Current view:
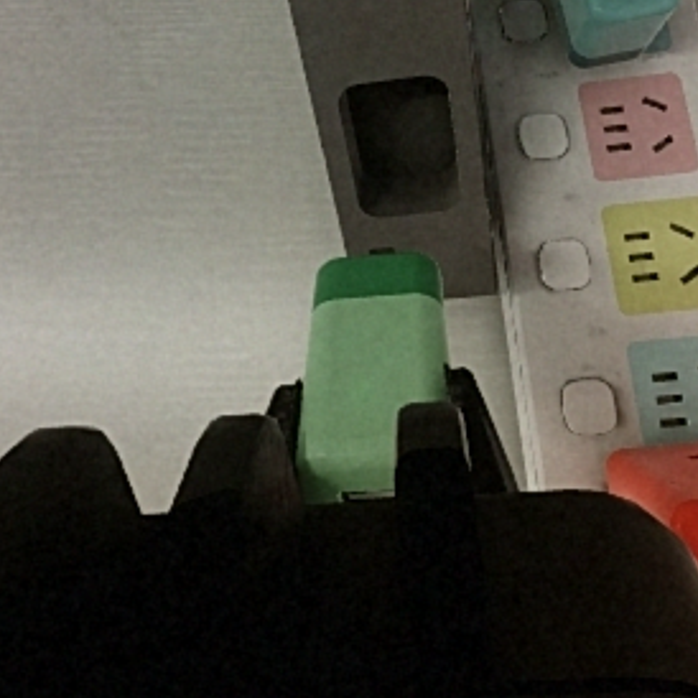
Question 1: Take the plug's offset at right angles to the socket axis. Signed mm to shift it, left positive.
-4 mm
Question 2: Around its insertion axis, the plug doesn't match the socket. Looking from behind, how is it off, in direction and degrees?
Clockwise by 3°
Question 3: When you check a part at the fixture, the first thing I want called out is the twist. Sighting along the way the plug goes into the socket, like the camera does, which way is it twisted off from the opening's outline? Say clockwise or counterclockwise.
clockwise
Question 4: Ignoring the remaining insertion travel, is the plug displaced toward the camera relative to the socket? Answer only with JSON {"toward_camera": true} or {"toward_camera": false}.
{"toward_camera": false}
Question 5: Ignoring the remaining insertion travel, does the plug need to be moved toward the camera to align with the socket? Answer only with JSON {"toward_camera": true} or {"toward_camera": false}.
{"toward_camera": true}
